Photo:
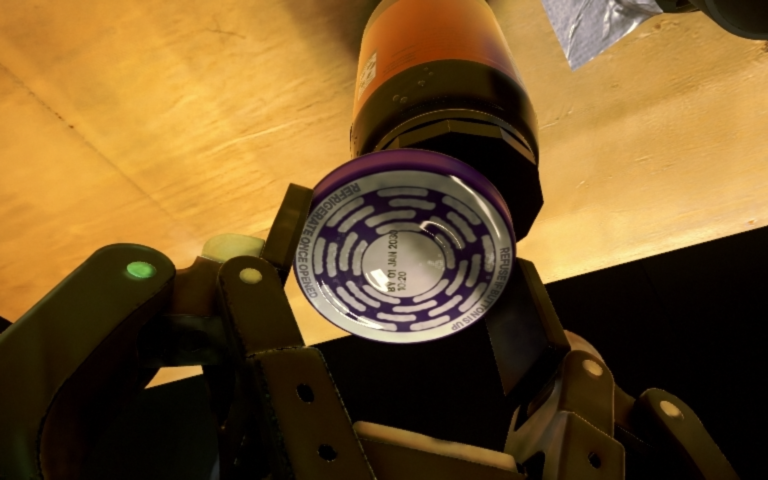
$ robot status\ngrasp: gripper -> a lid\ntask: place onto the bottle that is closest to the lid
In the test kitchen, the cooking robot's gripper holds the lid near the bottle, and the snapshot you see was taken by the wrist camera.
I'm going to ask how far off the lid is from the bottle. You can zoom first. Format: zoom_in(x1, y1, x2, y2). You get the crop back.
zoom_in(220, 40, 650, 470)
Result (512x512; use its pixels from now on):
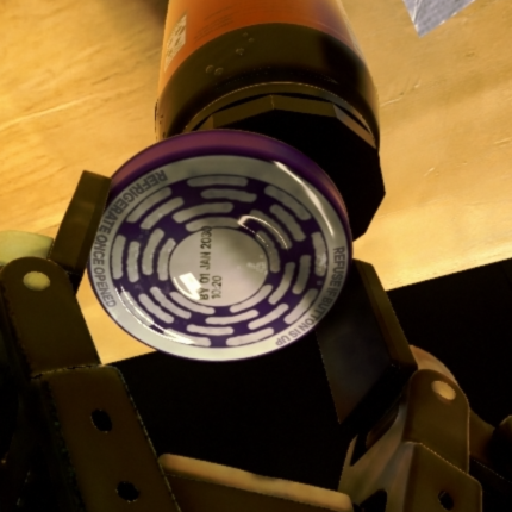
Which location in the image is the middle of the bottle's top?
(275,202)
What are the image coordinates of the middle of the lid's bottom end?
(217,249)
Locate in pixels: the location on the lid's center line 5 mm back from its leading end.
(218,261)
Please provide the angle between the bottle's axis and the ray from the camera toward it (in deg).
42.1°
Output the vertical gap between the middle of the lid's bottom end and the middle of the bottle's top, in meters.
0.017 m
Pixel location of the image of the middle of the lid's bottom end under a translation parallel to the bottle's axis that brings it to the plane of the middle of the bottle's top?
(216,205)
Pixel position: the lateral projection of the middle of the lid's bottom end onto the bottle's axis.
(282,247)
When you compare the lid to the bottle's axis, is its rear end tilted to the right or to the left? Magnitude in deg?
Right, 1.2°
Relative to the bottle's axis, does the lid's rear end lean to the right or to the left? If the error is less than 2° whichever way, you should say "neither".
neither
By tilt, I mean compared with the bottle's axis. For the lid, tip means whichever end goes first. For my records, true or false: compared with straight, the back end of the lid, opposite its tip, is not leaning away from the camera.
True
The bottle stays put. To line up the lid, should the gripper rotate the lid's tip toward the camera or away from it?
Rotate the tip 10.6° toward the camera.
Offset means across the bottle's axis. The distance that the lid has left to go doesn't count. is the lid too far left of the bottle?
yes
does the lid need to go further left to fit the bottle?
no
